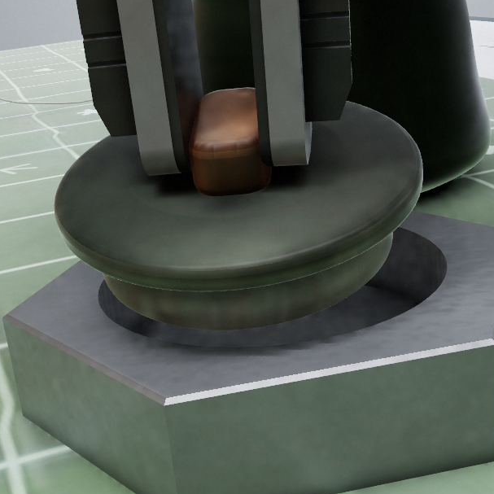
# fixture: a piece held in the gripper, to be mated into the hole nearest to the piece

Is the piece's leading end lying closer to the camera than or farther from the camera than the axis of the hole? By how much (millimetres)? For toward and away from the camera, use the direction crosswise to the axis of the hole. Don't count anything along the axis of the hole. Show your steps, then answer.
Leading end at (246, 241), hole at (270, 270)
Gap along the axis ≈ 6.8 mm
Pushed straight in, it lands at (250, 278)
Its miss has a component of 6.2 px closer to the camera
Scale that way ≈ 2.08 px/mm
Offset = 6.2 / 2.08 = 3.0 mm
Answer: Closer, 3.0 mm
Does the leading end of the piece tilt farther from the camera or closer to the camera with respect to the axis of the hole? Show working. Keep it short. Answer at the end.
If it were straight, the piece would be seen about 71° from end-on
It's seen about 58° from end-on
Its rear end leans 71 - 58 = 13° closer to the camera, so its leading end points farther from the camera
Answer: Farther
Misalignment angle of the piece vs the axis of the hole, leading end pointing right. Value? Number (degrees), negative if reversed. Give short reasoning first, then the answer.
Leading end at (246, 241)
20 mm back along its center line: (231, 134)
If it were straight, that would be at (233, 124)
The difference has a component of 3.4 px left
At about 6.29 px/mm, that's 3.4 / 6.29 = 0.5 mm
Its rear end leans asin(0.5 / 20) = 1° that way, so its leading end points right
Answer: 1
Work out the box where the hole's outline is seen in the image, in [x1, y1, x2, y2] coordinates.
[98, 216, 446, 346]
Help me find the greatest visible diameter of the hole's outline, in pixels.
349 px
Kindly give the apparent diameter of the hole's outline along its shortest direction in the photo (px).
127 px
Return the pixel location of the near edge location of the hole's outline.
(280, 344)
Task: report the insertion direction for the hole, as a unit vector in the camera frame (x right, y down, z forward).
[0.10, 0.93, 0.34]
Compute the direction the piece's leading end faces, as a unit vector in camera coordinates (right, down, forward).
[0.12, 0.83, 0.54]
